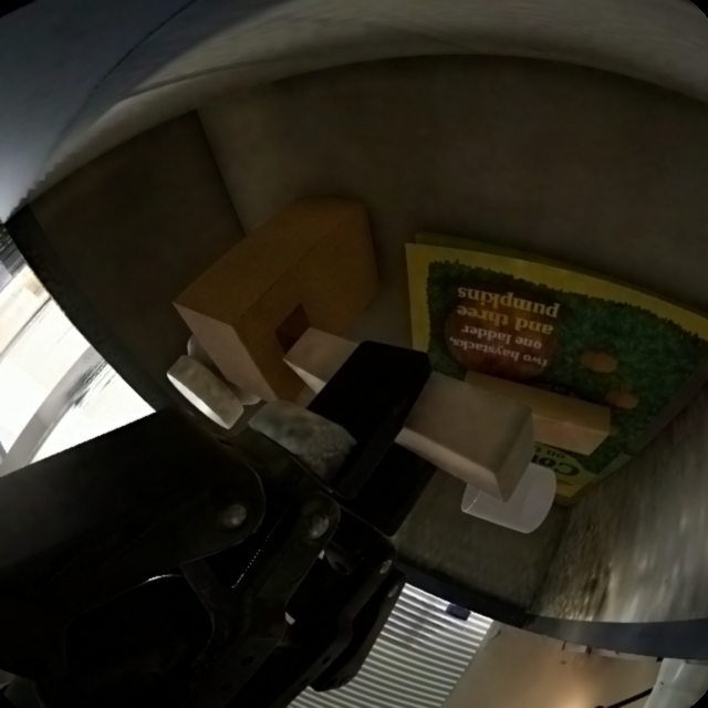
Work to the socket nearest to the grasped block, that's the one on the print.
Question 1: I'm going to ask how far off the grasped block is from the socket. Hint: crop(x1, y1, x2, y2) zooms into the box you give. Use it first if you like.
crop(190, 210, 520, 540)
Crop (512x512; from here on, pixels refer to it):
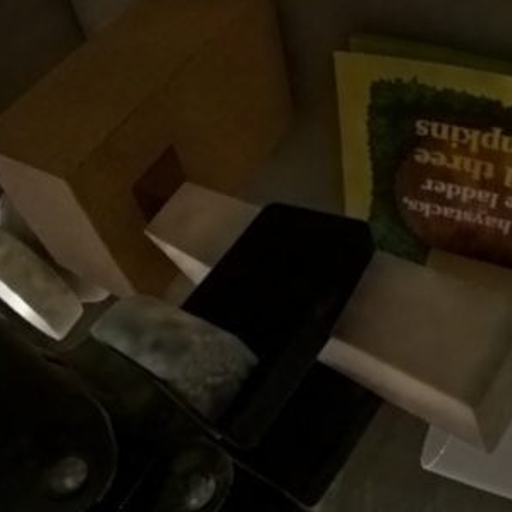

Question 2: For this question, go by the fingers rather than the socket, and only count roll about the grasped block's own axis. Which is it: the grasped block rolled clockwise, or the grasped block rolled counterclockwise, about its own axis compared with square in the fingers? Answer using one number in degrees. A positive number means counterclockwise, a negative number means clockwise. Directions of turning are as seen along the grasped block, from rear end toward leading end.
6

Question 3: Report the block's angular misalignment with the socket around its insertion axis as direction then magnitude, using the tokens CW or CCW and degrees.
CCW 8

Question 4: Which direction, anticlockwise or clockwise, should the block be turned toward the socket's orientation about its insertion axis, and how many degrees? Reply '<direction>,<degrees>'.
clockwise,8

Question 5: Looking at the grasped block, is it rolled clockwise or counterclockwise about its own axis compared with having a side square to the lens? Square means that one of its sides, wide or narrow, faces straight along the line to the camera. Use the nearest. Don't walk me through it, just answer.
clockwise

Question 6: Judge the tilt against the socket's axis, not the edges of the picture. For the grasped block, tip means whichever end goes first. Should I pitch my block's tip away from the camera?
No.

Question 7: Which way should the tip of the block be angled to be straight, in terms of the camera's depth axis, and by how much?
Toward the camera, 19°

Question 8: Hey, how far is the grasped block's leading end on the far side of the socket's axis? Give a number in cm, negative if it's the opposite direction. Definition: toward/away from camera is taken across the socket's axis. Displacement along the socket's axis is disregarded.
-0.04

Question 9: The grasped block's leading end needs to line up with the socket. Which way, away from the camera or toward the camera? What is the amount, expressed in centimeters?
0.04 cm away

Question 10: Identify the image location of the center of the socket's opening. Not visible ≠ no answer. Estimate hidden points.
[168, 201]

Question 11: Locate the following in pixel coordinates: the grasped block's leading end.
[193, 237]

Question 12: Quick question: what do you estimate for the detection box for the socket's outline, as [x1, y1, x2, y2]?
[130, 142, 199, 257]

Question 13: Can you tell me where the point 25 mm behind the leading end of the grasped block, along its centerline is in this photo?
[266, 273]

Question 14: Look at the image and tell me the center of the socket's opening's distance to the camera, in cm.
12.7 cm

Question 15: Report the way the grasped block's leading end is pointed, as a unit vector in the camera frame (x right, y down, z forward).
[-0.65, -0.26, 0.71]

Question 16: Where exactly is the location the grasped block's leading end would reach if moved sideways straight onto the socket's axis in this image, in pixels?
[203, 214]

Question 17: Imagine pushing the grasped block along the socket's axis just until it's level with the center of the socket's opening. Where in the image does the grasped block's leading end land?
[158, 224]
